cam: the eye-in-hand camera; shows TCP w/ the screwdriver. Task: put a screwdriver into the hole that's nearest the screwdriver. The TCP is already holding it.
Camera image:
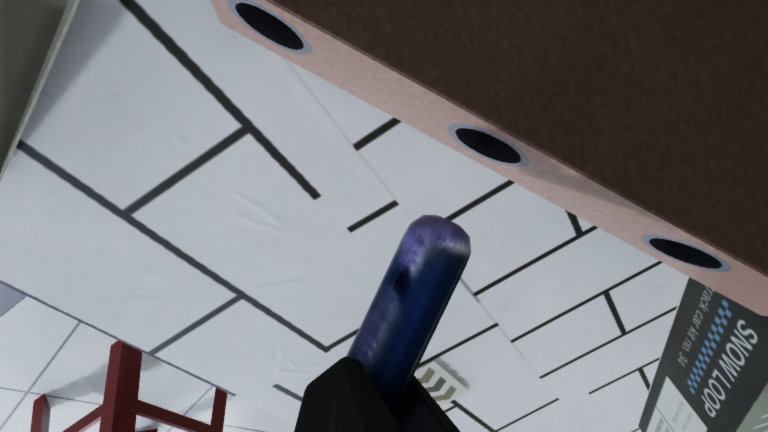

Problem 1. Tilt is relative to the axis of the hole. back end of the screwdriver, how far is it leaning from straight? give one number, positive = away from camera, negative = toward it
+4.3°
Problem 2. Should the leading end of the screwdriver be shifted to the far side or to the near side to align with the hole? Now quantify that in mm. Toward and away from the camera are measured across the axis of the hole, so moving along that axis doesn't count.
Far side, 6 mm
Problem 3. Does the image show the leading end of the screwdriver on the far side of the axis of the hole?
No
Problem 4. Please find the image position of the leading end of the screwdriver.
x=448, y=220
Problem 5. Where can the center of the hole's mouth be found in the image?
x=487, y=146
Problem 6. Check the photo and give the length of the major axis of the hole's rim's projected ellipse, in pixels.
71 px
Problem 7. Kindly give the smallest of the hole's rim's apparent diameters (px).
21 px
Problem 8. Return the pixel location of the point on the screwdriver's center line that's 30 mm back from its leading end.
x=387, y=349
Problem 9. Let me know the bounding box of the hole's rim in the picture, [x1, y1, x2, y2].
[455, 128, 520, 163]
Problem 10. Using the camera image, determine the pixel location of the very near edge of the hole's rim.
x=492, y=136
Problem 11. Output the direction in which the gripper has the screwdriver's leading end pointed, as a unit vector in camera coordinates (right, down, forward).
[0.43, -0.90, 0.02]
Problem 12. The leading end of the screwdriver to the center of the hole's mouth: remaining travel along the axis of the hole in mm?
20 mm
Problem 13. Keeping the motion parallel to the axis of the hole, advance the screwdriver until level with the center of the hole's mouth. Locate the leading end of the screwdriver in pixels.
x=489, y=138
